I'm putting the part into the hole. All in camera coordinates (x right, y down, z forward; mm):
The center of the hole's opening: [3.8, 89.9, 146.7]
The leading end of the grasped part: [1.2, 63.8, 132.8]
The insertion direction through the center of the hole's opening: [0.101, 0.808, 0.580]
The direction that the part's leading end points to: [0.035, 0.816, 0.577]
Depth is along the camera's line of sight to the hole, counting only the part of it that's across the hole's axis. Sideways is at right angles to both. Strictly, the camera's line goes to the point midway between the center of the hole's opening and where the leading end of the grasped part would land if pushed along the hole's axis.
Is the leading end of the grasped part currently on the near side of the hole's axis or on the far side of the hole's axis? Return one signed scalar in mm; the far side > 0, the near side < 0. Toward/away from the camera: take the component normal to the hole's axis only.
3.8
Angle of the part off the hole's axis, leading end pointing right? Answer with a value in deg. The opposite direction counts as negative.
-3.8
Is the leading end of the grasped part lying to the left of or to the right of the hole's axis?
Right
